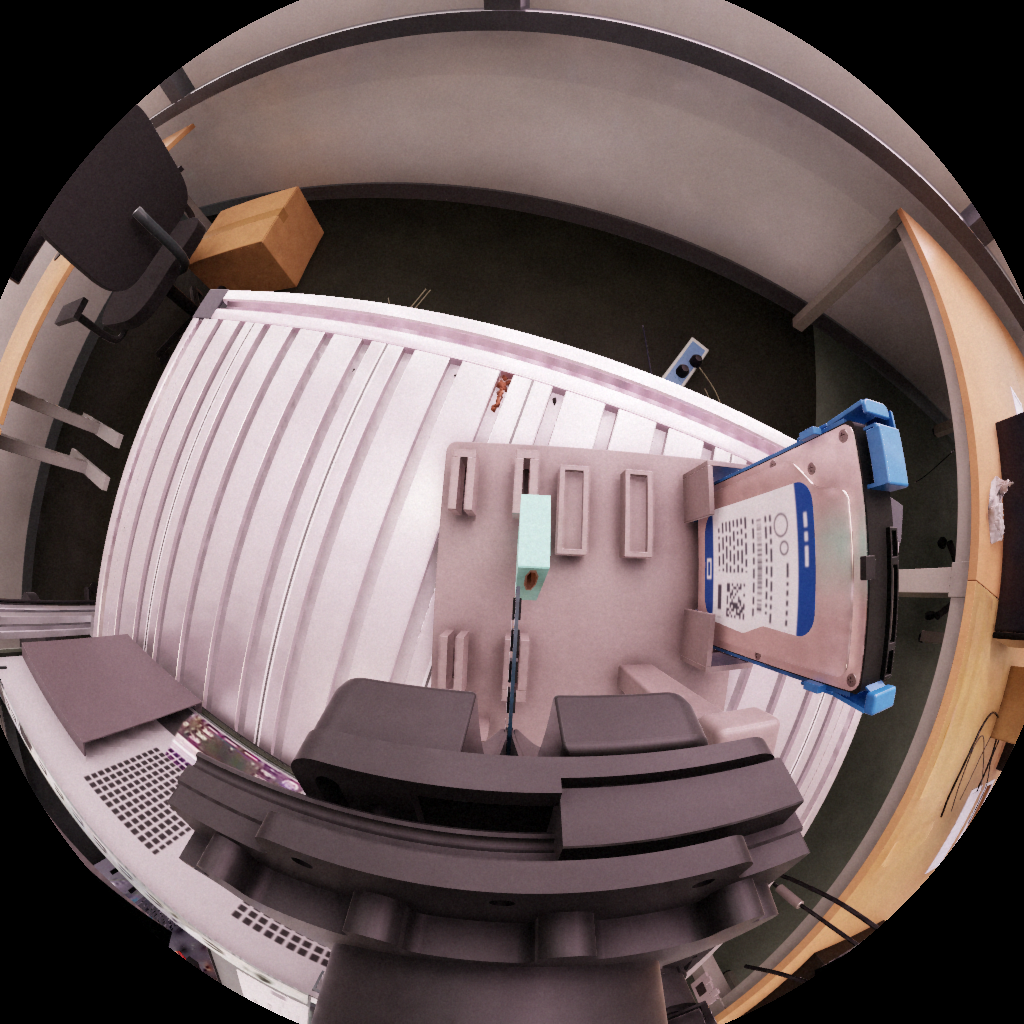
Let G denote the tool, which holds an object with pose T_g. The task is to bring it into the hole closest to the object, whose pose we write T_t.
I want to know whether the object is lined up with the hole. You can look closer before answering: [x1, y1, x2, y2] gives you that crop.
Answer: [340, 530, 680, 870]
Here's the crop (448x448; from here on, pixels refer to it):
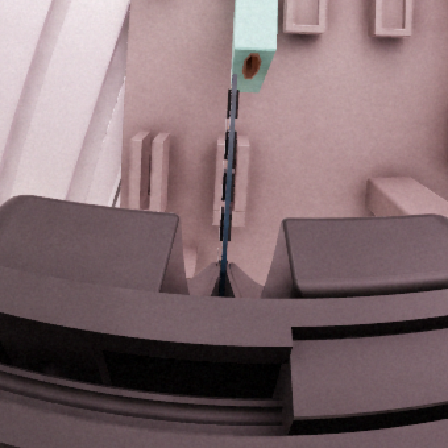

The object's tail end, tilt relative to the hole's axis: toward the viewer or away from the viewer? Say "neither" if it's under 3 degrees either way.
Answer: away

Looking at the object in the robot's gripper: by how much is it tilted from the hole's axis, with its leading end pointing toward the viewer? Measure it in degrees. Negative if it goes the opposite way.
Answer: 8

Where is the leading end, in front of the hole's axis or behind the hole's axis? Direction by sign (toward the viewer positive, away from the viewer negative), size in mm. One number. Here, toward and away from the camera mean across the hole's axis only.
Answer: -0.6

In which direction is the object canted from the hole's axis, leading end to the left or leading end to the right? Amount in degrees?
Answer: 0 degrees

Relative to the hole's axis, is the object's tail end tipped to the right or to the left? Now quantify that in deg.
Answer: 0 degrees

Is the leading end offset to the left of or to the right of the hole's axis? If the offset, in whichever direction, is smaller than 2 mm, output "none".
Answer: left

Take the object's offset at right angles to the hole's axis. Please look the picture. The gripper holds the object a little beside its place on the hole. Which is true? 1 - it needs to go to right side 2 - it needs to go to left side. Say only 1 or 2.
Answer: 1

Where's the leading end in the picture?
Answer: [234, 77]

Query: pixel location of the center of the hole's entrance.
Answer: [251, 67]

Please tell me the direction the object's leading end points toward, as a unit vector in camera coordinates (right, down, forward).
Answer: [0.06, -0.97, 0.26]

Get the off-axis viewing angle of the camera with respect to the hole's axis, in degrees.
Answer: 77 degrees

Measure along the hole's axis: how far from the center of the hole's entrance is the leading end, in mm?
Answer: 3.2 mm

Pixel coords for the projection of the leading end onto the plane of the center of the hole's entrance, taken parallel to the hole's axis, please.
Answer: [234, 67]
